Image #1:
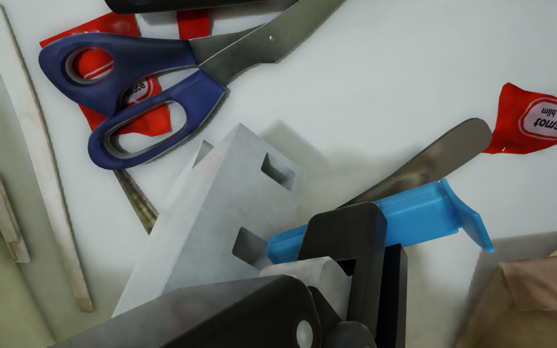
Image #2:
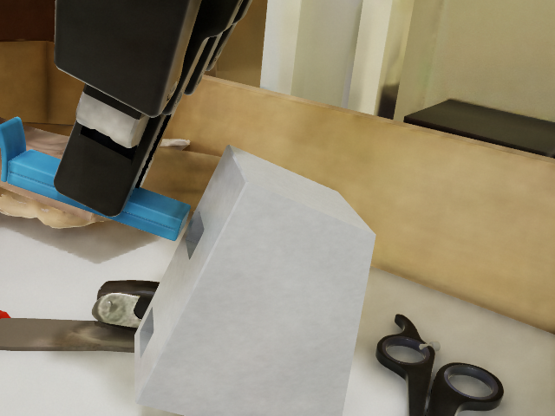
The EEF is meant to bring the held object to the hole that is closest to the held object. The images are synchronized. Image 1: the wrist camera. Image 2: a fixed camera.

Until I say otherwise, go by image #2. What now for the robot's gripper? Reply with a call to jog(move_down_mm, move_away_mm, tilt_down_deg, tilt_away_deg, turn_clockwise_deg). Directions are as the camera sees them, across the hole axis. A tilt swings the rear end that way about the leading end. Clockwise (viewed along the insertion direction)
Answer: jog(2.2, -6.7, 0, -18, -7)
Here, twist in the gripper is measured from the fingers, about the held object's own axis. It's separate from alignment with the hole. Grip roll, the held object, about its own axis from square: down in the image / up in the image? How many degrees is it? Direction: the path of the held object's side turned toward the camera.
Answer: Up, 1°
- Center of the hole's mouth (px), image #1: (255, 250)
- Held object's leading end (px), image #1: (277, 257)
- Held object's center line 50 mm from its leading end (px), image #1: (431, 212)
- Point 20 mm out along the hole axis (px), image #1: (294, 229)
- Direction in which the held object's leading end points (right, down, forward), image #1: [-0.83, 0.34, 0.44]
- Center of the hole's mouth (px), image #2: (194, 234)
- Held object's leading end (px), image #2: (183, 223)
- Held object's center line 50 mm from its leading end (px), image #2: (33, 168)
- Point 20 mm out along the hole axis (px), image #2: (132, 212)
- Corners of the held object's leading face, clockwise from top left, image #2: (191, 204), (184, 225), (175, 242), (182, 220)
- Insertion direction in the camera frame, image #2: [0.87, 0.35, 0.36]
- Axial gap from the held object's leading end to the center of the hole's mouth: 3 mm
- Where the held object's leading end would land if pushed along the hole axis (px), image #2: (191, 226)
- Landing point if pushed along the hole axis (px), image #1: (272, 260)
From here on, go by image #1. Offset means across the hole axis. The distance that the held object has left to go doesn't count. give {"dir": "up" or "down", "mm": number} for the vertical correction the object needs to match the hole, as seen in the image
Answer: {"dir": "up", "mm": 5}
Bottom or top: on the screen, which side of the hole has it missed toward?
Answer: bottom
